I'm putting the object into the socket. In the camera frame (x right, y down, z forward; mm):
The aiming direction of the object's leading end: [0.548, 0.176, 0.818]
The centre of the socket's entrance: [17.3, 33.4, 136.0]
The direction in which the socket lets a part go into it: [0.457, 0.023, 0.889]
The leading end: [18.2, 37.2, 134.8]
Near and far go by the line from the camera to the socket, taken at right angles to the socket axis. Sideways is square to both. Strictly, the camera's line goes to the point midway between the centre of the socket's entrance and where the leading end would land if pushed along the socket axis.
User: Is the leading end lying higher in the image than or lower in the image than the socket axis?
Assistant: Lower
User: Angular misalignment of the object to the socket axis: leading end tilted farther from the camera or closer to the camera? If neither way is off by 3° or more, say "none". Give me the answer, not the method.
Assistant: none
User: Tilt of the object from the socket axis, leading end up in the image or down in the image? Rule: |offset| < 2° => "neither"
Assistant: Down
